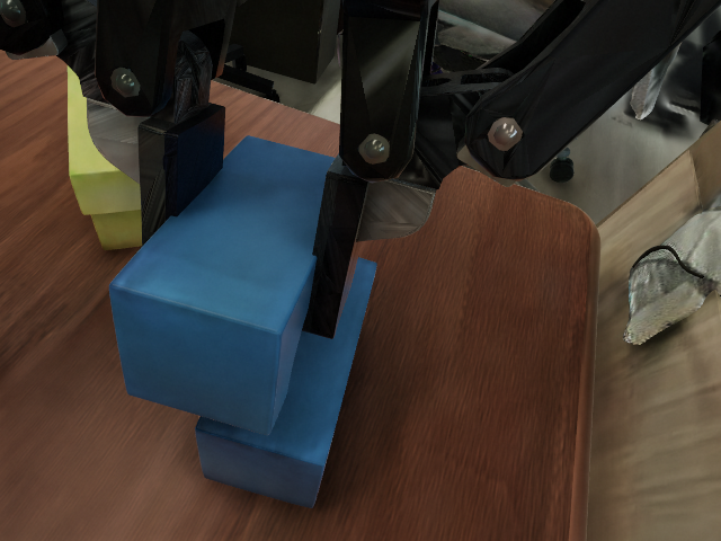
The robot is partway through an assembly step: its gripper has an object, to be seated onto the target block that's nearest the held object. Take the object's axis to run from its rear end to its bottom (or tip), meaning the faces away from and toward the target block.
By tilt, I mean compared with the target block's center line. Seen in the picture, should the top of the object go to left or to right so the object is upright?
left
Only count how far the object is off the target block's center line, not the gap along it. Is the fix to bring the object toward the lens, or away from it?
Toward the lens, 1.6 mm.
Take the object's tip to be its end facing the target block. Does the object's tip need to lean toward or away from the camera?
It needs to lean away from the camera.
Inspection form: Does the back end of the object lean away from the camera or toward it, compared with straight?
The back end leans 9° away from the camera.
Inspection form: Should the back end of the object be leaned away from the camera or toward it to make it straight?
The back end should be leaned 9° toward the camera.
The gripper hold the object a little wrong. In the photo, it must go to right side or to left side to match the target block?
Right side
